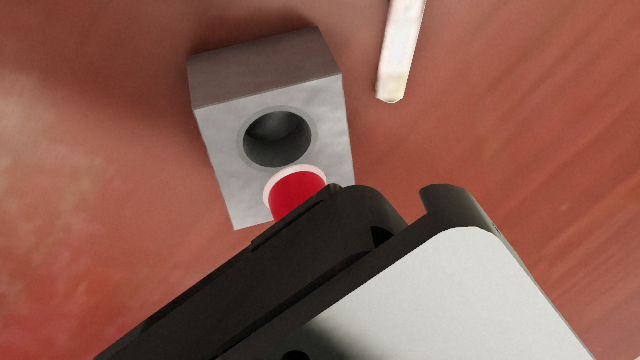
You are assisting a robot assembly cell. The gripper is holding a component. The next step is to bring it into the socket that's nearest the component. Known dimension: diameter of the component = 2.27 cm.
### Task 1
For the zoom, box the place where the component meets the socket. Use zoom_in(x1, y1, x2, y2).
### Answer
zoom_in(230, 60, 390, 220)
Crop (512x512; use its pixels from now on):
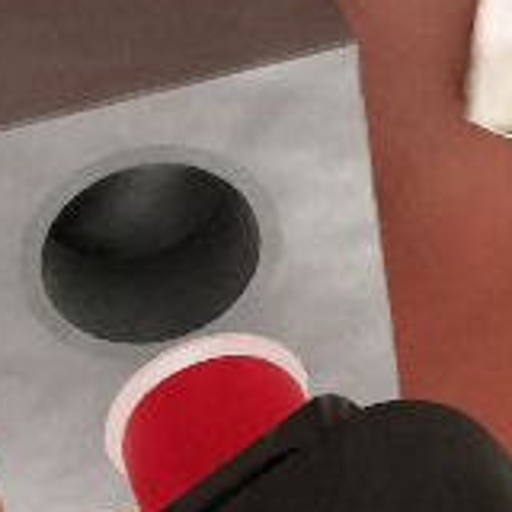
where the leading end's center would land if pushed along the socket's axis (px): x=173, y=304

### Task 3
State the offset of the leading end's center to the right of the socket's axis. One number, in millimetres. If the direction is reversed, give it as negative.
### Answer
0.7

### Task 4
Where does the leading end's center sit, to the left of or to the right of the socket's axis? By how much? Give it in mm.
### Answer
right, 0.7 mm

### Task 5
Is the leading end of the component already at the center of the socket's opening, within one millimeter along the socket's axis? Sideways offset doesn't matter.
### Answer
no
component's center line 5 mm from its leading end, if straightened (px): x=215, y=440
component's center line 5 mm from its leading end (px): x=220, y=442
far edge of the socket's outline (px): x=176, y=338
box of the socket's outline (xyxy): [40, 163, 261, 344]

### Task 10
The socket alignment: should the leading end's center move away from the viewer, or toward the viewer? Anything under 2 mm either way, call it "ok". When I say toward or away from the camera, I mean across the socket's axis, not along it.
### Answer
toward

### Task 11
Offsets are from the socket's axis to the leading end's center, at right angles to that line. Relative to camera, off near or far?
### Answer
Far

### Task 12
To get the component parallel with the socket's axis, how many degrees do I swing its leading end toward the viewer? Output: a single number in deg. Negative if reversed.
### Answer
-7

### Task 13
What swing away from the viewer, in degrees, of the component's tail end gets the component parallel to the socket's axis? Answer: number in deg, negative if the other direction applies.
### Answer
-7
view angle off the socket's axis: 38°
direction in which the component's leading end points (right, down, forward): [-0.34, -0.70, 0.63]

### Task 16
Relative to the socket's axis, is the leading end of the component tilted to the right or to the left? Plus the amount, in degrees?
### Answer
left, 5°
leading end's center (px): x=205, y=409
